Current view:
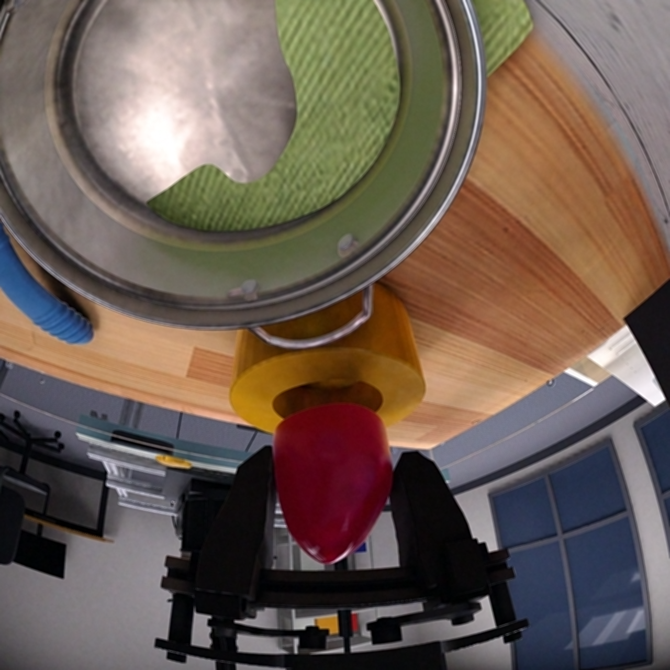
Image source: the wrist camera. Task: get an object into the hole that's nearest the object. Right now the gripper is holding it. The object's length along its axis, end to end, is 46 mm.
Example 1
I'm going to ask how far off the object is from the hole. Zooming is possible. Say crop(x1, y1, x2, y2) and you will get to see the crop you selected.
crop(190, 330, 460, 600)
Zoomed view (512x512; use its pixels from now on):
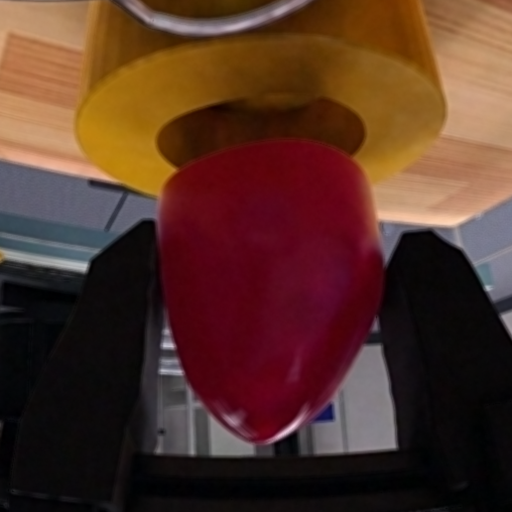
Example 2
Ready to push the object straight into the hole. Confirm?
No. Tilt the object's rear end 17 degrees away from the camera, pivoting on its leading end. Then push it straight in.
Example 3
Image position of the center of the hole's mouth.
(262, 145)
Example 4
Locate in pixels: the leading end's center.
(266, 208)
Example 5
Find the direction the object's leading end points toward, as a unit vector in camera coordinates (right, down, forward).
[-0.05, -0.57, 0.82]
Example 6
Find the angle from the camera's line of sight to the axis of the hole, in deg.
64
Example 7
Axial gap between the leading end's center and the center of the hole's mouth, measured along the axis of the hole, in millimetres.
13.7 mm
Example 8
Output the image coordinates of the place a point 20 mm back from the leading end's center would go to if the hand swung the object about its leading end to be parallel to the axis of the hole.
(273, 307)
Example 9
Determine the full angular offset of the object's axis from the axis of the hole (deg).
17
